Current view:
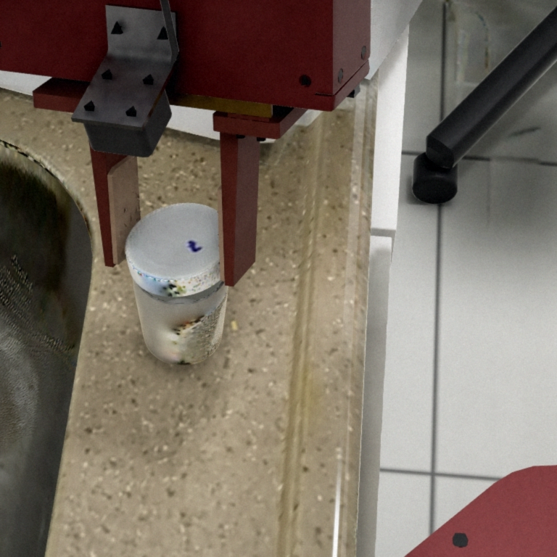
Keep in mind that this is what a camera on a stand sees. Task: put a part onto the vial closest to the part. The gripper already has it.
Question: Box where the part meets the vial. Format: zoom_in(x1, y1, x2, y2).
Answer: zoom_in(70, 130, 290, 350)
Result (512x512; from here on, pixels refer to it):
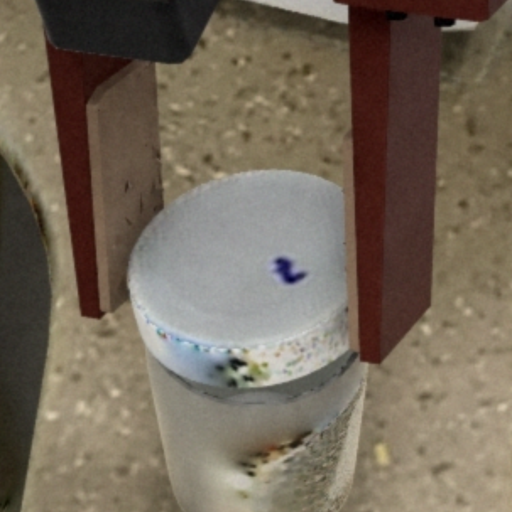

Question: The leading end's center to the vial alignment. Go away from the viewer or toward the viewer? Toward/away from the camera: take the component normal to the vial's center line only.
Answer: Away

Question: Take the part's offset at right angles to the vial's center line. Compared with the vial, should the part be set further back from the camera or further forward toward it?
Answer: Further back

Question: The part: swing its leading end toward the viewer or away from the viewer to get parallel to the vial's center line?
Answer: Away

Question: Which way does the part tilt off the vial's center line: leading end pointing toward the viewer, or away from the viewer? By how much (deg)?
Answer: 10 degrees toward

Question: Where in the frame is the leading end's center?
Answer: (261, 296)

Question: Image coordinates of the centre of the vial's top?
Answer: (256, 311)

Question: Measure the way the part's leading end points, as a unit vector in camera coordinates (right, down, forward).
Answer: [0.14, 0.68, 0.72]

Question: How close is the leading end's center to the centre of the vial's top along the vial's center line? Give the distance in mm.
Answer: 5.4 mm

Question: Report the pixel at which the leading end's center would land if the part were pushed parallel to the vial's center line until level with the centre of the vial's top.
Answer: (261, 314)

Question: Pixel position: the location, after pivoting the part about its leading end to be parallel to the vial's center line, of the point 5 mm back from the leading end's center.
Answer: (260, 279)
